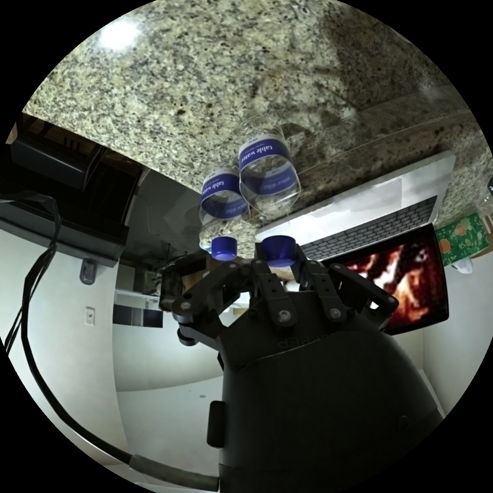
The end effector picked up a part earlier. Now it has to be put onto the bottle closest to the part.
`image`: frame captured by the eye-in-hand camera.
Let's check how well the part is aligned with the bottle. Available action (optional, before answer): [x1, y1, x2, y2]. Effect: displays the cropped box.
[220, 200, 320, 300]
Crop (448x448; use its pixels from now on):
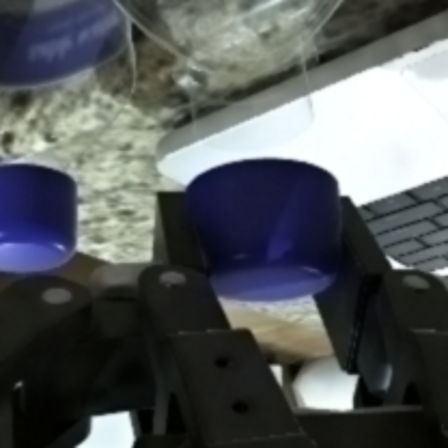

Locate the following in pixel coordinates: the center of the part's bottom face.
(262, 190)

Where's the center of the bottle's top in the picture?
(253, 124)

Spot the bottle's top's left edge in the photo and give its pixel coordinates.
(192, 132)

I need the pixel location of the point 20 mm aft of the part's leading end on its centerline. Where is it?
(266, 285)

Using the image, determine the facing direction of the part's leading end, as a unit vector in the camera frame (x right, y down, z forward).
[0.03, -0.92, 0.38]

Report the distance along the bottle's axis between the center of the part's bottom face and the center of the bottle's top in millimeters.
14 mm

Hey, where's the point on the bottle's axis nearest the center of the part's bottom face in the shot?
(261, 186)

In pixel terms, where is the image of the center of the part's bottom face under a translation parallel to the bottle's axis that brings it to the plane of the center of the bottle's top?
(254, 129)

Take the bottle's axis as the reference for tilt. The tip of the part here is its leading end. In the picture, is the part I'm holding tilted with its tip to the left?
No

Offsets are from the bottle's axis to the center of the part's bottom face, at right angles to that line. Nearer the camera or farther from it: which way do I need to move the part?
Nearer the camera.

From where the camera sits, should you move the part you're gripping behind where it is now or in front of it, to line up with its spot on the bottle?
In front
